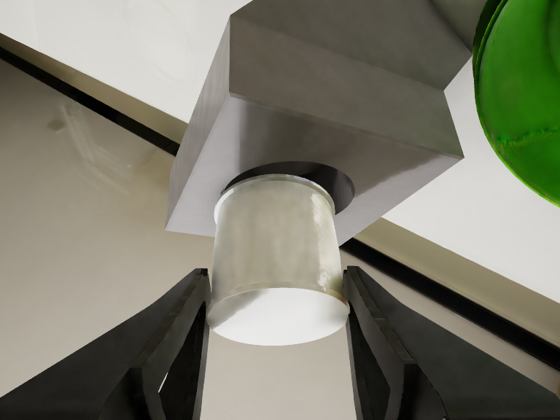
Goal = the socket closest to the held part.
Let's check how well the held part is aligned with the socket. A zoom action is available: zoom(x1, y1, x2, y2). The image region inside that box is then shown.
zoom(160, 50, 420, 310)
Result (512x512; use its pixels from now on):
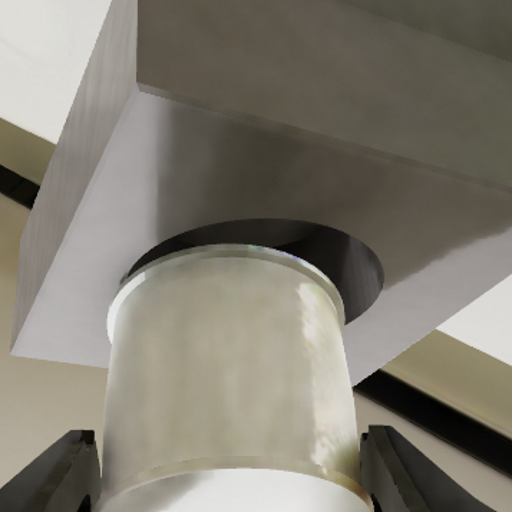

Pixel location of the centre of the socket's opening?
(254, 292)

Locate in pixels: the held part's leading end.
(226, 322)

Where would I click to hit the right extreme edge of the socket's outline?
(383, 285)

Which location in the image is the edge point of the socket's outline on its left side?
(125, 300)

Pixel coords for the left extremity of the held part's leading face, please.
(109, 328)

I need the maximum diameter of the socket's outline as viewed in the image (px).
261

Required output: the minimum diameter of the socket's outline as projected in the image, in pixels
129

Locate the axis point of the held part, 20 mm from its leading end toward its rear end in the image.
(229, 405)

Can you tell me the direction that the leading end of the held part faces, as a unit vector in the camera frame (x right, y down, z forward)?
[-0.03, -0.79, 0.62]

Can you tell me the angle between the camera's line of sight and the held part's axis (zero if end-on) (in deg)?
53

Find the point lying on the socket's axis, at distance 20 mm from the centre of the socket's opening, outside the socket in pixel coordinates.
(259, 383)

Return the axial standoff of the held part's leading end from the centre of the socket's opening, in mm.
4.4

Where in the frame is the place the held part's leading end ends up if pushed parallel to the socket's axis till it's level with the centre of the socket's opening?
(225, 304)

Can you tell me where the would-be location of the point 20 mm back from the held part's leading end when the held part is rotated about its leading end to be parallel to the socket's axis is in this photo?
(230, 413)

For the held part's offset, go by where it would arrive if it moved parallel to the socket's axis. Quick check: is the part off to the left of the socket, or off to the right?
It's off to the left.

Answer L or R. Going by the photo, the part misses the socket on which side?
L

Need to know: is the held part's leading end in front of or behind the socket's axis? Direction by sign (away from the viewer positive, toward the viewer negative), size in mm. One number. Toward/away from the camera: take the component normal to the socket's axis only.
4.0

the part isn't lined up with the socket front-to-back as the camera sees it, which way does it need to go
forward, toward the camera

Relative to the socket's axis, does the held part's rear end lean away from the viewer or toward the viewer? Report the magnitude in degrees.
10° toward

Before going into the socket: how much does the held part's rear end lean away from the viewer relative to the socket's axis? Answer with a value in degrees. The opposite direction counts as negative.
-10

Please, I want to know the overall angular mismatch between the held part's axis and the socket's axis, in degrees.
10
